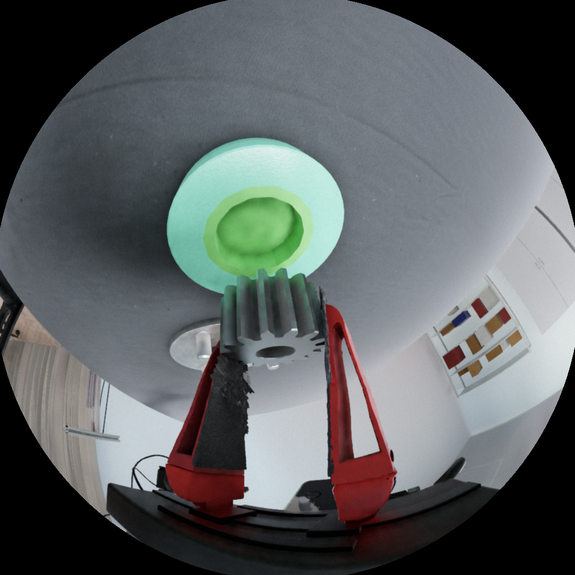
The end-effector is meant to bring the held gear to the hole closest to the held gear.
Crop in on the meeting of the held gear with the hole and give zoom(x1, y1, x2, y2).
zoom(160, 150, 420, 410)
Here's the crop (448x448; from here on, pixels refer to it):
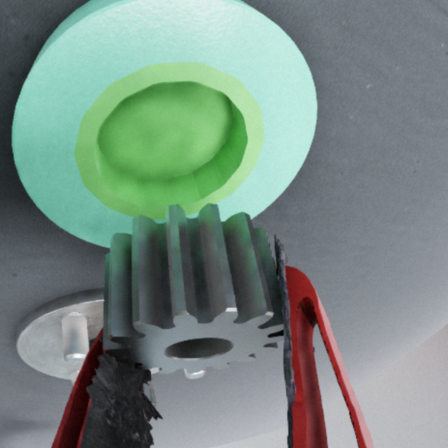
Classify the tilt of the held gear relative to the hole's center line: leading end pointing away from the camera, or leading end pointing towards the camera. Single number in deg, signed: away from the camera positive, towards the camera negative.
-2
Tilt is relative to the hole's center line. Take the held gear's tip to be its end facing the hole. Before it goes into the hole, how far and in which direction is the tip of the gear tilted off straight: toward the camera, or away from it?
2° toward the camera
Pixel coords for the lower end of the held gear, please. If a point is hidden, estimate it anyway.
[188, 256]
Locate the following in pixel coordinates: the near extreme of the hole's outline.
[155, 83]
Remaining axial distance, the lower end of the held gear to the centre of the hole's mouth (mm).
29.7 mm
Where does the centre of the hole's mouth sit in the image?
[172, 152]
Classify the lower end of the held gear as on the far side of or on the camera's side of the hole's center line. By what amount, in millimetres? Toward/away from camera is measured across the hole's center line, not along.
Far side, 11.2 mm
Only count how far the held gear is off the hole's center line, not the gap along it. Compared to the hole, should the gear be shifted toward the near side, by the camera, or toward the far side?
Toward the near side, 11.2 mm.
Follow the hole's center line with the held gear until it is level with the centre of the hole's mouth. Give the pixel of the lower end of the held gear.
[168, 182]
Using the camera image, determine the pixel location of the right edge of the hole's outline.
[247, 133]
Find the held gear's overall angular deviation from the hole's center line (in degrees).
8°
